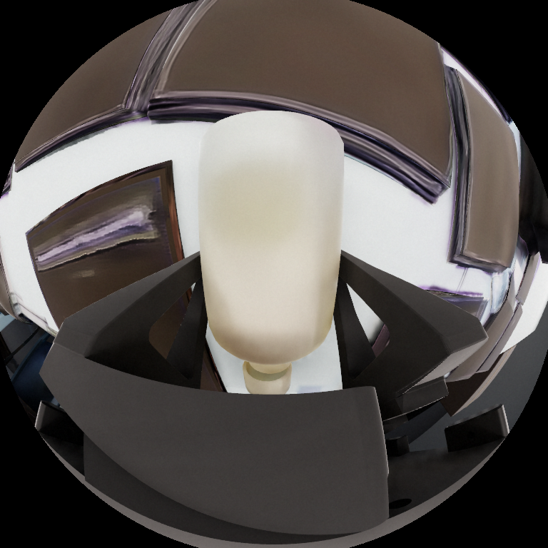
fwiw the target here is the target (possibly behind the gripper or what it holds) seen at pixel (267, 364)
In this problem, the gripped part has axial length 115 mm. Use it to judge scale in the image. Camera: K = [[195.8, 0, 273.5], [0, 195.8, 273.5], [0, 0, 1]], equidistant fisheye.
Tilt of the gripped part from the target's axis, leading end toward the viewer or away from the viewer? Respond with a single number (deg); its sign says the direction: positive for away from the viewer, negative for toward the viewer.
-1
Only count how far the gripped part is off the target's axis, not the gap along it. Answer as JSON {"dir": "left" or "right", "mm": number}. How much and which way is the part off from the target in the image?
{"dir": "right", "mm": 1.8}
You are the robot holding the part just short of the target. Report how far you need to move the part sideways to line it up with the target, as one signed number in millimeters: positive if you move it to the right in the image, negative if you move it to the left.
-1.8 mm
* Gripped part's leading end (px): (270,357)
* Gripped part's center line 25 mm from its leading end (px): (270,324)
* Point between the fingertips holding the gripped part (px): (270,256)
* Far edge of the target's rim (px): (267,350)
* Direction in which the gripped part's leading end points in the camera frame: [-0.01, 0.94, 0.34]
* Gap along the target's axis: 6.0 mm
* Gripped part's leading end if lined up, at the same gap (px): (267,358)
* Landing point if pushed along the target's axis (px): (270,364)
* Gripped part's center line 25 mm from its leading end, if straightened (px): (269,324)
